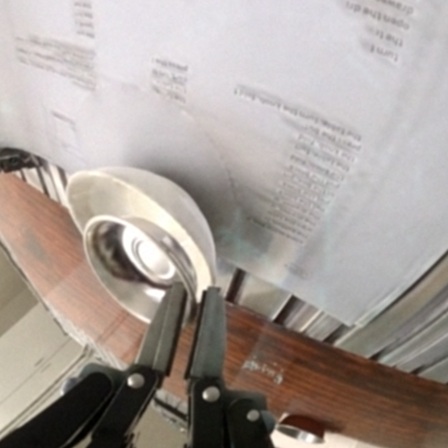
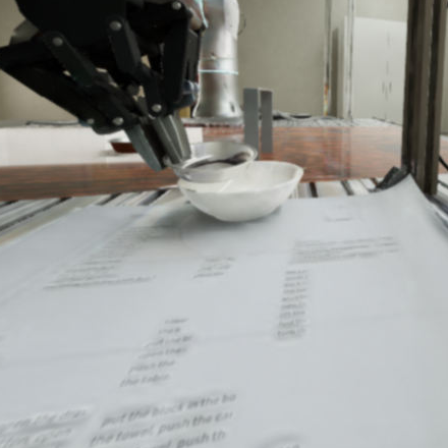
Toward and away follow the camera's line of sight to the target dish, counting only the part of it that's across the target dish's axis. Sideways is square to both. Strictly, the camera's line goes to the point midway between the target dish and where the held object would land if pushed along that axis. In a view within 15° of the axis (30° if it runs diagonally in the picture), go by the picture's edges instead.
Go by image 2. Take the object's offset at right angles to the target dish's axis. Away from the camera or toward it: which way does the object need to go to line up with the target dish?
away
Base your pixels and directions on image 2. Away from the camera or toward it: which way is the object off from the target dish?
toward
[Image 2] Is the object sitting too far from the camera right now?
No
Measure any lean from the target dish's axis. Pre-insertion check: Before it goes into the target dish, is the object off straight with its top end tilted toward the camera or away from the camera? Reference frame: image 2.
Its top end is tilted 10° toward the camera.
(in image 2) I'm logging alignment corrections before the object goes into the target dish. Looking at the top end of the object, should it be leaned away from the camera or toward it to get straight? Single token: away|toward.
away
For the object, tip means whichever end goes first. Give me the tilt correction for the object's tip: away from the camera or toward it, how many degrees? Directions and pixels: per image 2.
Toward the camera, 10°
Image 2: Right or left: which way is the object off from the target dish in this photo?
It's off to the left.
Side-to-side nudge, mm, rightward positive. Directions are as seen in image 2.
24.2 mm
